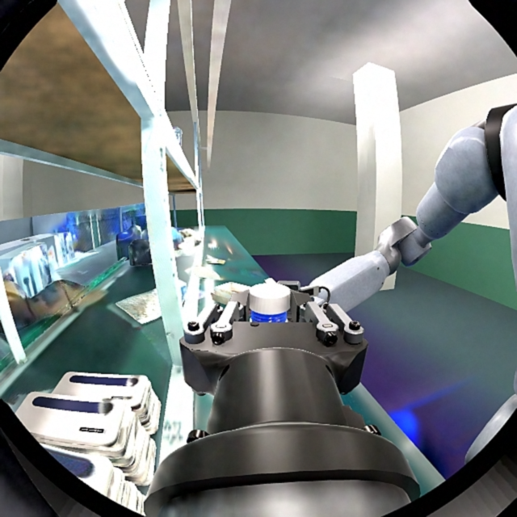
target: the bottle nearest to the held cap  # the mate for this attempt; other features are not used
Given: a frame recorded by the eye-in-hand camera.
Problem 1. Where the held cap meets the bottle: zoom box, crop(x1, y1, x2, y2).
crop(220, 260, 320, 360)
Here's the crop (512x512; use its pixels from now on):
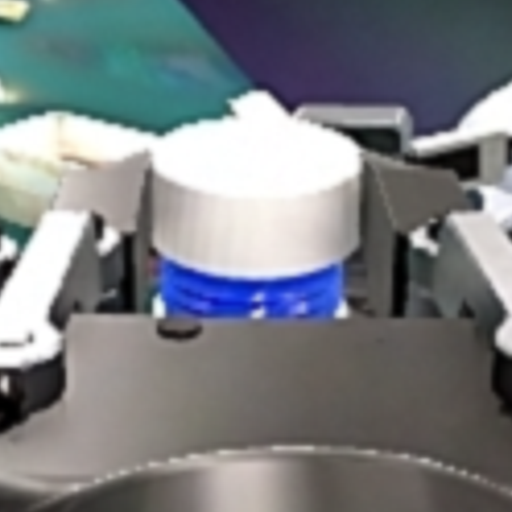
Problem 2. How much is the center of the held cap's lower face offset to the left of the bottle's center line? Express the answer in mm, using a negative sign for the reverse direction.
0
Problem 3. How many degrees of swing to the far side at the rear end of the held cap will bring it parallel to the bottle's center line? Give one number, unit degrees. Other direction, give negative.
2
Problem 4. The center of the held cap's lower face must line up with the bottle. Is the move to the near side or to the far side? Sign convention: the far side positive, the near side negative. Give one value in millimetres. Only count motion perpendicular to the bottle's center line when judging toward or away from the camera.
2
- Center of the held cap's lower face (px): [254, 233]
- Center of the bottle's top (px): [252, 245]
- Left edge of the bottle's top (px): [165, 243]
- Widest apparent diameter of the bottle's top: 173 px
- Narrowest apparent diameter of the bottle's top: 66 px
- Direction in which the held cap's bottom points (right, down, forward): [-0.01, 0.97, 0.23]
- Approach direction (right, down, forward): [-0.01, 0.98, 0.20]
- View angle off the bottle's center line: 68°
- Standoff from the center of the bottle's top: 3 mm
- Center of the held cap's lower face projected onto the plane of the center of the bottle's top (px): [254, 249]
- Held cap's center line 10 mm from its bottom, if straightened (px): [255, 178]
